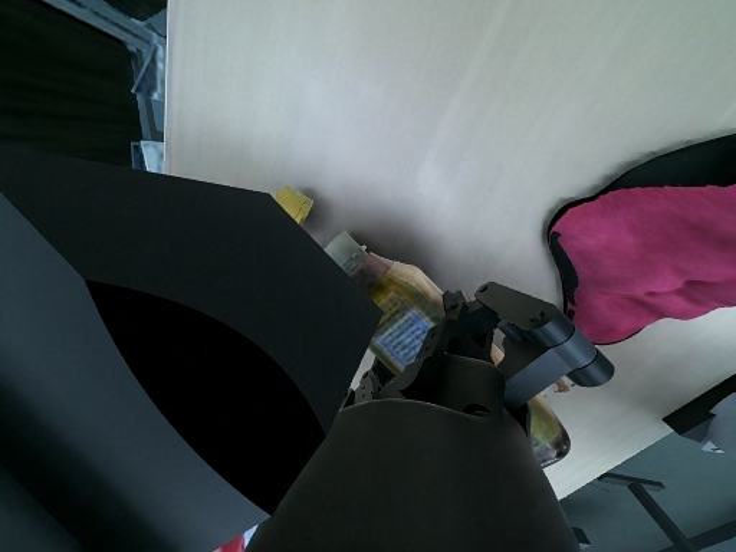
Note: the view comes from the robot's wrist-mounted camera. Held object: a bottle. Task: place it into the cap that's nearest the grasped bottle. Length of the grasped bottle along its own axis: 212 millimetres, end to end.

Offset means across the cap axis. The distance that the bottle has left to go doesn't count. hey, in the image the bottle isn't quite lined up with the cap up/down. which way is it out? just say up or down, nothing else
down

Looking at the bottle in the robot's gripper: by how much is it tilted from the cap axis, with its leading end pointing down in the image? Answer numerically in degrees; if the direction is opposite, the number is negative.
-14

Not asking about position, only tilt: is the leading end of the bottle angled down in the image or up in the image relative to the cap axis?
Up

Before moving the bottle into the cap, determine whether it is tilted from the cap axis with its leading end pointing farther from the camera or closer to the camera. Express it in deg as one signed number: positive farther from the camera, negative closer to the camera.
16

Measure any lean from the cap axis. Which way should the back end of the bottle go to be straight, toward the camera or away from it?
Away from the camera, by 16°.
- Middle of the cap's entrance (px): (302, 220)
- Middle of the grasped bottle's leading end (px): (333, 243)
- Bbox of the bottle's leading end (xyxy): [321, 231, 345, 255]
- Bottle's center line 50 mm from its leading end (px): (379, 289)
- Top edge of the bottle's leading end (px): (345, 231)
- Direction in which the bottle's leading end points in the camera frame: [-0.70, -0.71, -0.01]
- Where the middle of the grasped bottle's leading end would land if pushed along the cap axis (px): (301, 224)
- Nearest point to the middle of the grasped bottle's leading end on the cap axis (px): (336, 241)
